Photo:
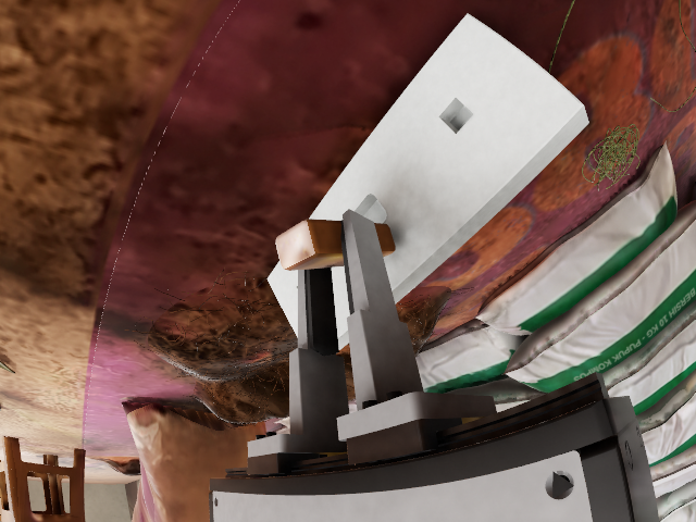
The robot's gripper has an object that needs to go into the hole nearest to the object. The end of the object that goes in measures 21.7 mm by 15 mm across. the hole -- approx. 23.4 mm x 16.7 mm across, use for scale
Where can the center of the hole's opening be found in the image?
(366, 218)
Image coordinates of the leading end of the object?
(377, 244)
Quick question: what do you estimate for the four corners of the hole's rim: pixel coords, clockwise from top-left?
(370, 190), (389, 215), (361, 246), (345, 221)
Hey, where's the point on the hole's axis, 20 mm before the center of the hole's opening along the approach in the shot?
(338, 219)
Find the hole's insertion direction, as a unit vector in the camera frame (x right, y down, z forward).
[0.68, -0.11, 0.73]
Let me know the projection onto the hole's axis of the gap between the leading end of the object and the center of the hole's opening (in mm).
2 mm
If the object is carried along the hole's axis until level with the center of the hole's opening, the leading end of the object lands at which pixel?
(380, 243)
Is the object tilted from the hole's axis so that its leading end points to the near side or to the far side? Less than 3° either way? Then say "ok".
ok
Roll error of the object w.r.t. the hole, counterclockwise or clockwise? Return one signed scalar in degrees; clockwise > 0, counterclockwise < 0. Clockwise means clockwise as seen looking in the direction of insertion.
19
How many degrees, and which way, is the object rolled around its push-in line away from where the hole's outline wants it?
19° clockwise.
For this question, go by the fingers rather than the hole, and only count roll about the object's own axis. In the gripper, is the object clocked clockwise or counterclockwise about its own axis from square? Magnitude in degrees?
Clockwise, 13°
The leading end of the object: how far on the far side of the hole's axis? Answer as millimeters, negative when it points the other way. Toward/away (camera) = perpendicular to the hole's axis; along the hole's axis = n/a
-8
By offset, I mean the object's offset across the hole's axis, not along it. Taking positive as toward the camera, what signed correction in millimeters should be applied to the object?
-8 mm
